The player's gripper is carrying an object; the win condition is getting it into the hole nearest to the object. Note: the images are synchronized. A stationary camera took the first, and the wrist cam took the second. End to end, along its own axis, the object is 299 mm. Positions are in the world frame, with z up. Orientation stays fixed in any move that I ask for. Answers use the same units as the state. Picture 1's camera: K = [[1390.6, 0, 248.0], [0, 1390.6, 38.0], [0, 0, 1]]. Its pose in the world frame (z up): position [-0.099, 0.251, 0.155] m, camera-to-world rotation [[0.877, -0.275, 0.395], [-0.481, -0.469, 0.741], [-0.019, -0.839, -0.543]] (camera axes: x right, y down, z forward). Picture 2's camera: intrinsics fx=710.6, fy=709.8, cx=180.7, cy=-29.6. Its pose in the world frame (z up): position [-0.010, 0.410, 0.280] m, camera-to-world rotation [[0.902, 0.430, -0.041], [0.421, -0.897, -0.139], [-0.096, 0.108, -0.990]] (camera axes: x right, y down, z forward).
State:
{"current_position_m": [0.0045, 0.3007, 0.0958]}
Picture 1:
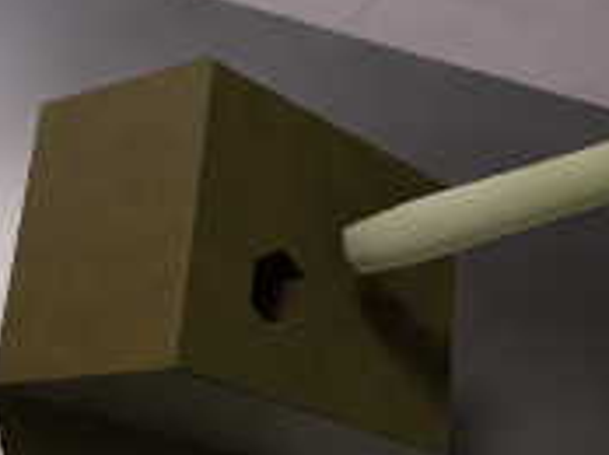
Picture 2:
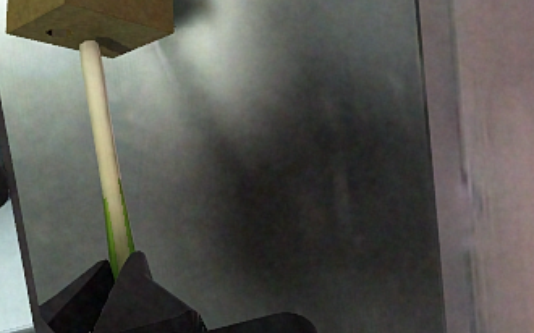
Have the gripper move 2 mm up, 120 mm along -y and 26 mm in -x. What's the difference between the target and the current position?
[-0.0260, -0.1200, 0.0020]

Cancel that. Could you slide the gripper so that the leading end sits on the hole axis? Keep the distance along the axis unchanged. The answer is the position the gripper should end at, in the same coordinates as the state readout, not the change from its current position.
[-0.0036, 0.2969, 0.0976]
